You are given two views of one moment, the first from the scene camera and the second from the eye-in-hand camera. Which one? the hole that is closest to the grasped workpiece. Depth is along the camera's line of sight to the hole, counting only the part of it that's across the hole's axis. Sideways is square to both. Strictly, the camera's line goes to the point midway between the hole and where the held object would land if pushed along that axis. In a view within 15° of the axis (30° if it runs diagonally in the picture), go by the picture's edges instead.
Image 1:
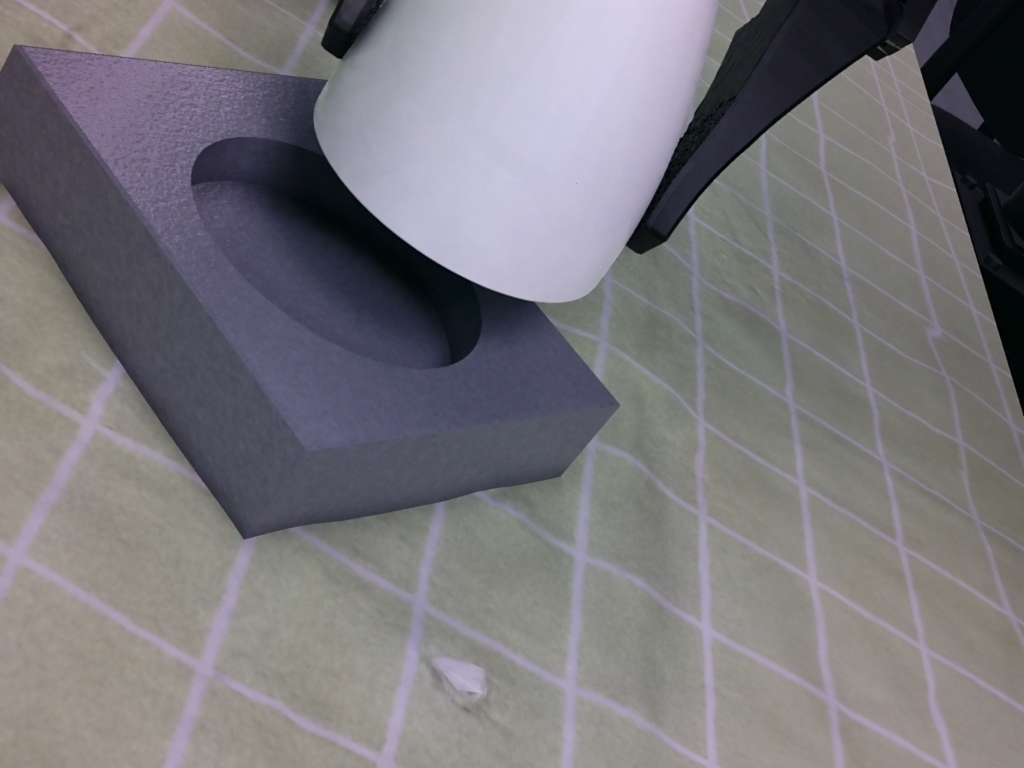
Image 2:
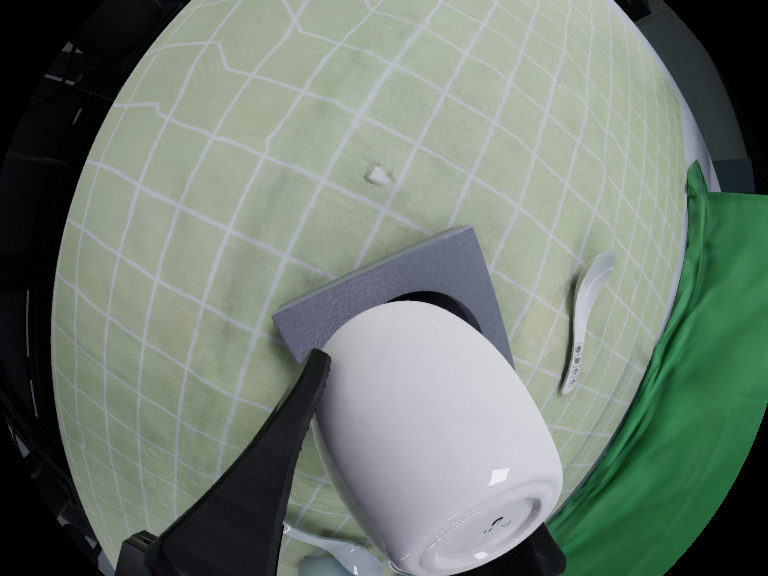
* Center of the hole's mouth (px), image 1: [341, 248]
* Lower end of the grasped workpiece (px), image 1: [459, 191]
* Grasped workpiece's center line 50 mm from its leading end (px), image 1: [575, 16]
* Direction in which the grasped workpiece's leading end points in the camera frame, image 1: [-0.52, 0.69, 0.50]
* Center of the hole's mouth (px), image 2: [421, 364]
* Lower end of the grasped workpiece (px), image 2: [401, 388]
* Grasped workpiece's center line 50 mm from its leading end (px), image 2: [449, 468]
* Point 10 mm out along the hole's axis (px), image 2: [427, 372]
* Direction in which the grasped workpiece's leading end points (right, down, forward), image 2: [-0.21, -0.14, 0.97]
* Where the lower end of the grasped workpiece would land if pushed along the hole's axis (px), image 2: [389, 364]
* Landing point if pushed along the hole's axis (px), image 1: [402, 271]

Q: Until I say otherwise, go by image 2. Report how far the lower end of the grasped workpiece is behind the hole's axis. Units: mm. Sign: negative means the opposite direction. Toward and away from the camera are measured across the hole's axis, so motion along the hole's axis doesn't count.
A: -9.7

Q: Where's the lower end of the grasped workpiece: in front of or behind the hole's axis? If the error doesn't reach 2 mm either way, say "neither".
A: In front

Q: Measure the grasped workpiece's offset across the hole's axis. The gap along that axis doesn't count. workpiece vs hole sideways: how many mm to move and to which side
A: 14.0 mm, right

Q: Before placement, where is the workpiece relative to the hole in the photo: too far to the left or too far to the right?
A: It's too far to the left.

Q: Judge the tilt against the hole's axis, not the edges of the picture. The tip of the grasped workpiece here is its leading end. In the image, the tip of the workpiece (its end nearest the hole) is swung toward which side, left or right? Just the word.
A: left

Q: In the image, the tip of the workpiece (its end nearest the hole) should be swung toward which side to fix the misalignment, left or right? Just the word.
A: right

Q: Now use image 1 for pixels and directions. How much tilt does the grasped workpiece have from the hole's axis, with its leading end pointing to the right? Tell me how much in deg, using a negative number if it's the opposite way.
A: 2

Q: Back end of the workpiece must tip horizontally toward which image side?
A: Right
